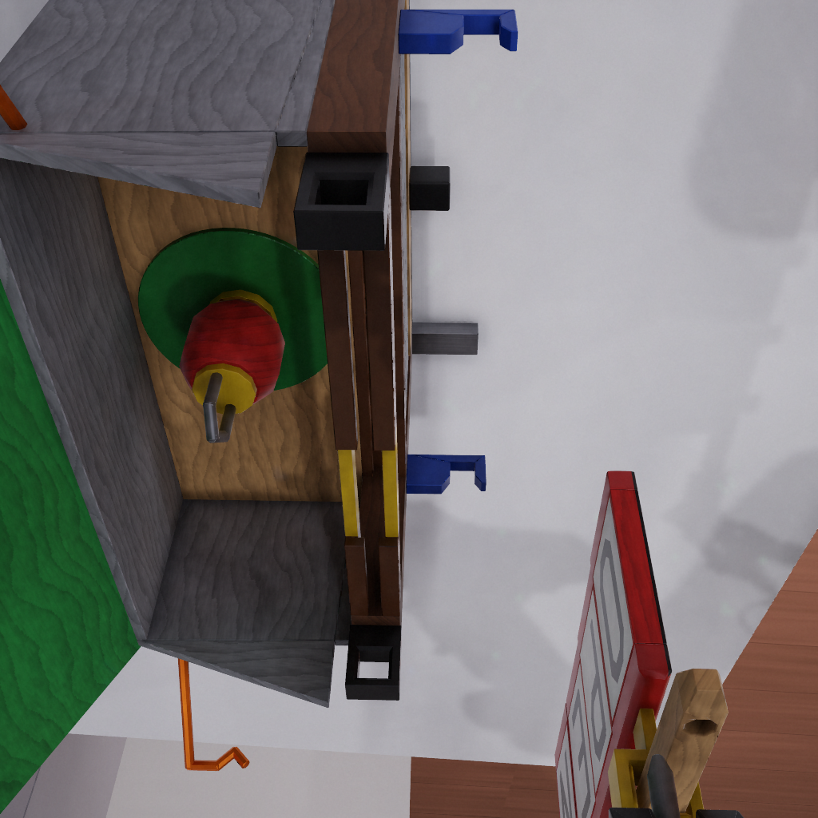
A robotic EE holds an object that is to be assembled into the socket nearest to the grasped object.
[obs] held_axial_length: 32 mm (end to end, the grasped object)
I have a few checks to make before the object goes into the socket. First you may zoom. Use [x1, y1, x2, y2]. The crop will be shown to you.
[560, 608, 770, 818]
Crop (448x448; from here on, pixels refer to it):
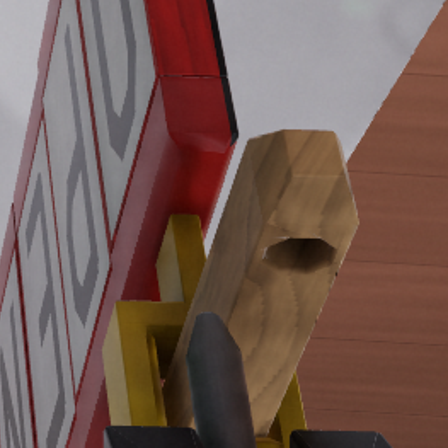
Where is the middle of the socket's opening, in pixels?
[298, 255]
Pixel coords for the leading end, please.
[207, 314]
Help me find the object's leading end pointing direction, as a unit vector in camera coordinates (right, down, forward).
[0.02, -0.74, 0.67]
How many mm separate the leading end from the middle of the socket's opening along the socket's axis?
1.6 mm
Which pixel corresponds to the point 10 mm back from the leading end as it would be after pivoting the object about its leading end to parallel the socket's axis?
[223, 415]
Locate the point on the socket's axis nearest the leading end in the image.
[302, 271]
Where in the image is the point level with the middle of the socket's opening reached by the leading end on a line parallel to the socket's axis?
[204, 298]
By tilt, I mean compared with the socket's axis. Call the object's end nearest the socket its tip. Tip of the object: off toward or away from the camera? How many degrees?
Toward, 4°
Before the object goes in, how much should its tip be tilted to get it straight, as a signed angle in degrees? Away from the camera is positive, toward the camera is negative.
+4°
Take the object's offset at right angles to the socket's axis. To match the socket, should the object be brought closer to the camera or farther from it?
Closer
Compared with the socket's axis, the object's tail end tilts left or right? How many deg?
Left, 1 degree
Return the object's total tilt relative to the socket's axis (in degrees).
4 degrees
